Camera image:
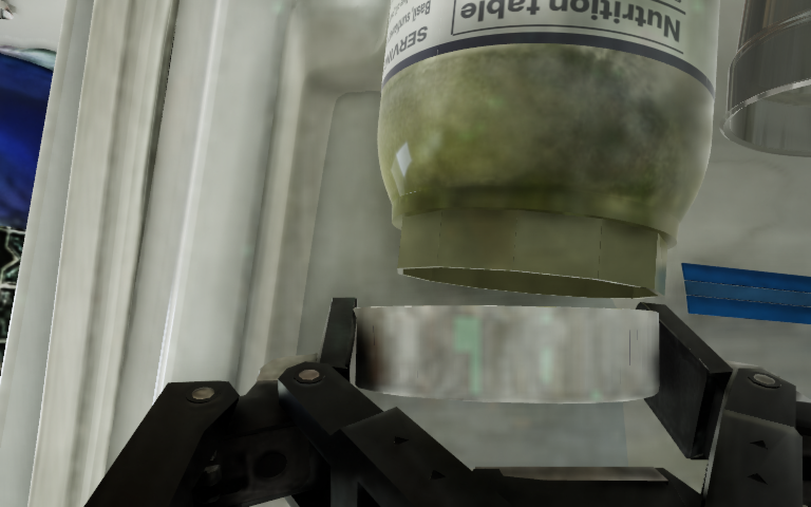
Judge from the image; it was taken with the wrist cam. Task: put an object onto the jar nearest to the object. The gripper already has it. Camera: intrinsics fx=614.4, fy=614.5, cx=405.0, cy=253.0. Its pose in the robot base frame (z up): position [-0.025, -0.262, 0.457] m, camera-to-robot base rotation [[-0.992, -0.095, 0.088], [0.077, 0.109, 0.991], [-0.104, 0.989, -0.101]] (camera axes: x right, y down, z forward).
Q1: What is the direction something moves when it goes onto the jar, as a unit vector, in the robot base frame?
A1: [0.00, 0.00, -1.00]
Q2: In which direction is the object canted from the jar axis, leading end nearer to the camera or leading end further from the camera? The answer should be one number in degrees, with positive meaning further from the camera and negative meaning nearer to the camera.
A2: 0.5
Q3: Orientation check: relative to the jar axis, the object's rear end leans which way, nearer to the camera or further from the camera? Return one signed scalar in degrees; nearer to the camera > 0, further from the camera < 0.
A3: 0.5
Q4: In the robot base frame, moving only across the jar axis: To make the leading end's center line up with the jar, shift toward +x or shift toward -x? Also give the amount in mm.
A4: -x, 5.9 mm
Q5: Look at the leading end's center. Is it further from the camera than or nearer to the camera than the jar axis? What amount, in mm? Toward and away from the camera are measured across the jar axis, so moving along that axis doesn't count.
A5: Unclear from this view: somewhere between 18.0 mm nearer and 2.0 mm nearer. I'd look again from closer, or from another side.
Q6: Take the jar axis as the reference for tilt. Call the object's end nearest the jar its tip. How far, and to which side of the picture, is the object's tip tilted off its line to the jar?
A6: 5.1° to the left
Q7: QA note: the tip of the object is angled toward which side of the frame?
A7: Left
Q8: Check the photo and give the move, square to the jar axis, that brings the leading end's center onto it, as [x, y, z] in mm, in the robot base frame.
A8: [-5.9, 3.9, 0.0]
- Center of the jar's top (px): (523, 285)
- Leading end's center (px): (499, 310)
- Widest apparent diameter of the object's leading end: 306 px
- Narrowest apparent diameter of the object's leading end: 11 px
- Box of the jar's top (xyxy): [396, 268, 663, 299]
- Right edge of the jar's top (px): (660, 298)
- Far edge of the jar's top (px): (521, 292)
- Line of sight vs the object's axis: 88.1°
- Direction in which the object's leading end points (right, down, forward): [0.02, -0.99, 0.12]
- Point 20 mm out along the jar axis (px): (516, 362)
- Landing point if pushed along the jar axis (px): (501, 282)
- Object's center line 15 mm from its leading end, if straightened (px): (494, 370)
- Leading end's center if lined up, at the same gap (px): (521, 313)
